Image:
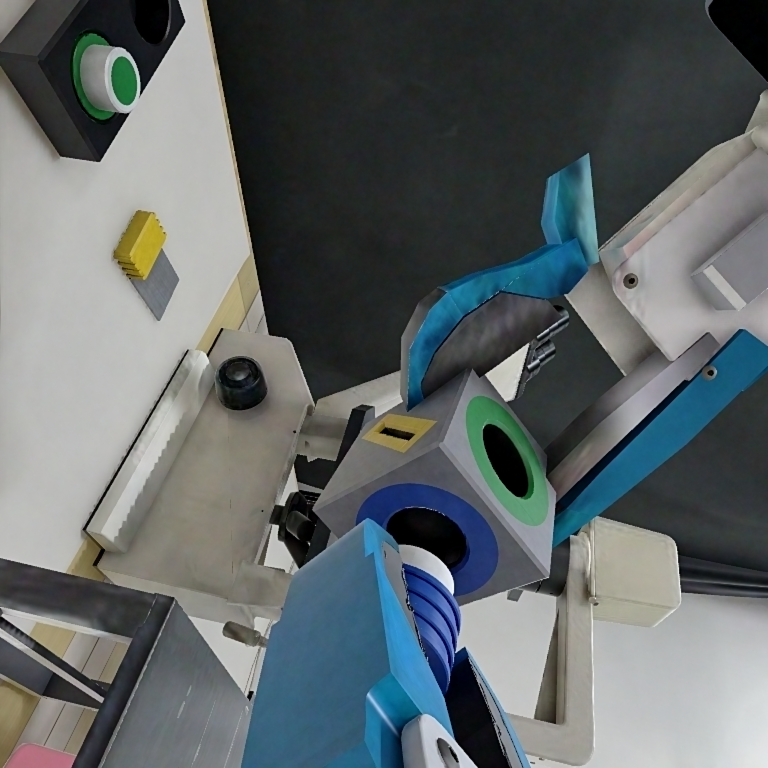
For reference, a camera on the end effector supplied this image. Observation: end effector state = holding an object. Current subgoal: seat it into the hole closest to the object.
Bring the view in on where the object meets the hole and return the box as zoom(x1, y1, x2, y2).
zoom(350, 480, 520, 650)
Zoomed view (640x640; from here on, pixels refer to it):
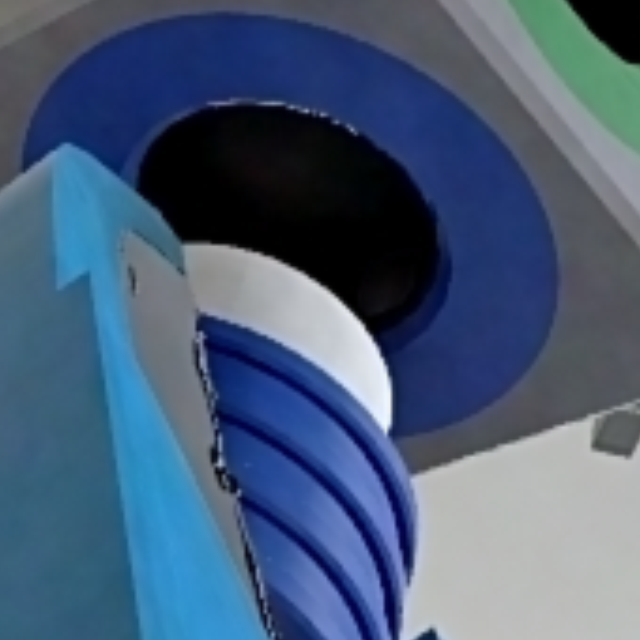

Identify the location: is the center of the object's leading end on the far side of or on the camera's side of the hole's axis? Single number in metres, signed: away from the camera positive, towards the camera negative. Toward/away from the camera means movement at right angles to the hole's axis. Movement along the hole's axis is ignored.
0.000

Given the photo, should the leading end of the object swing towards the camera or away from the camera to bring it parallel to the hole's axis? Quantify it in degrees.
towards, 3°

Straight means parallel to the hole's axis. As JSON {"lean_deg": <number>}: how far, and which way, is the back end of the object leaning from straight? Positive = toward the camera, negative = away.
{"lean_deg": 3}

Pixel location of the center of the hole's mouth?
(280, 237)

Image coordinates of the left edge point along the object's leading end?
(78, 308)

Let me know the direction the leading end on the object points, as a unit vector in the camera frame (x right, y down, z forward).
[0.28, -0.41, 0.87]

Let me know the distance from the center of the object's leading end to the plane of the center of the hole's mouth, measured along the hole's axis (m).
0.019 m

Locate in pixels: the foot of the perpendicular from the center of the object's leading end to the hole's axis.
(233, 371)

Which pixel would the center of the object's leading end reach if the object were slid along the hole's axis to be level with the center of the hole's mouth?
(278, 233)

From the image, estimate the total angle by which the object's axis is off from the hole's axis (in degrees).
4°
